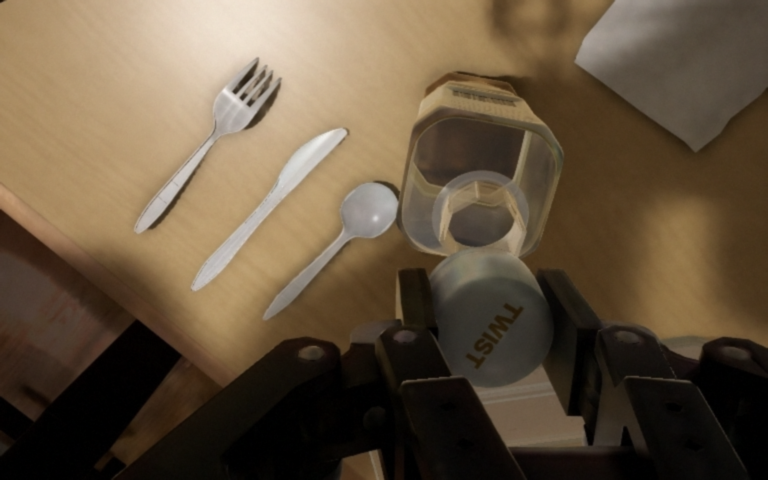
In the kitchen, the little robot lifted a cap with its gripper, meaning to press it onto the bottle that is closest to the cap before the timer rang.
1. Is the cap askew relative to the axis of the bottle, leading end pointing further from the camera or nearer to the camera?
further
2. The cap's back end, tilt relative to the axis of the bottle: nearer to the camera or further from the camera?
nearer
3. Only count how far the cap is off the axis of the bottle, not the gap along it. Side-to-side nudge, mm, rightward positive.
3 mm
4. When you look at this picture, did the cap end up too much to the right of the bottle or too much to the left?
left
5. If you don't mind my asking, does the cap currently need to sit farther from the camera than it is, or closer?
closer
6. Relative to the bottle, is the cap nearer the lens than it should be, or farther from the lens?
Farther
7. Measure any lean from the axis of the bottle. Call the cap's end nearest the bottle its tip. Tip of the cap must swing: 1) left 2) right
2
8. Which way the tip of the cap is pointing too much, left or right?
It points too much to the left.
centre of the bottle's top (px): (482, 237)
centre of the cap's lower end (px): (478, 302)
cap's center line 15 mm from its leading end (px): (487, 324)
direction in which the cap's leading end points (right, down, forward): [0.00, -0.27, 0.96]
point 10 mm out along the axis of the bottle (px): (484, 248)
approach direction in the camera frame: [0.10, -0.34, 0.93]
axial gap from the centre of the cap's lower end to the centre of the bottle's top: 28 mm
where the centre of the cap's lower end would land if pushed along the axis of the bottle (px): (475, 263)
